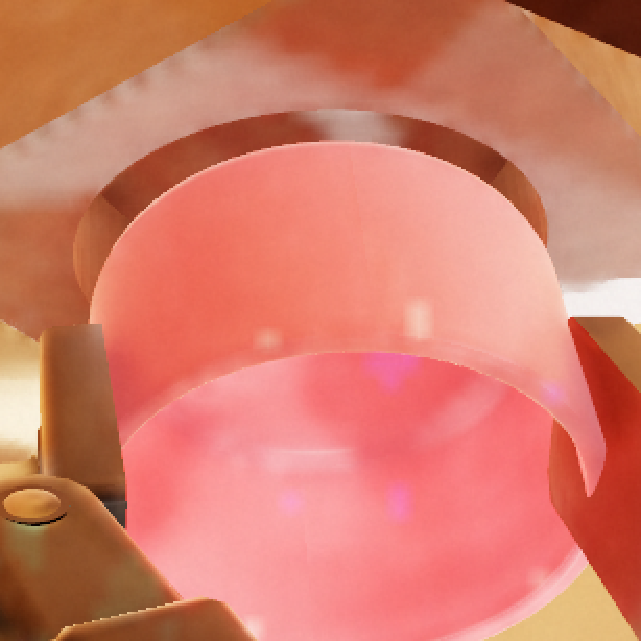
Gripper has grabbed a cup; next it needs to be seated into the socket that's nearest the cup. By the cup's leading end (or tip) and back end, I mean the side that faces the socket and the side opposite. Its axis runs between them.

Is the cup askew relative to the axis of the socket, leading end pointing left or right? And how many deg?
Left, 0.9 deg
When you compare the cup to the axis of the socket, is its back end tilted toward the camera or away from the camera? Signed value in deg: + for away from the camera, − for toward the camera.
-12.5
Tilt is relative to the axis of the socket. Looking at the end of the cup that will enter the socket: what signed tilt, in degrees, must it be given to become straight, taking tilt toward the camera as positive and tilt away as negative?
12.5°
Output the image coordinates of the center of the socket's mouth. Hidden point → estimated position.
[306, 258]
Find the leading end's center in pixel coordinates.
[318, 303]
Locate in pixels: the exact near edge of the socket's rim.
[293, 110]
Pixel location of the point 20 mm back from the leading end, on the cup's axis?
[332, 436]
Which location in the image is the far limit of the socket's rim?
[316, 376]
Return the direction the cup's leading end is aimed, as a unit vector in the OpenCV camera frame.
[0.04, -0.65, 0.76]
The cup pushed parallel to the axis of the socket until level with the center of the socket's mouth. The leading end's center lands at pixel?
[314, 256]
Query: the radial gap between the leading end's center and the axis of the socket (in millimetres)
1.0 mm
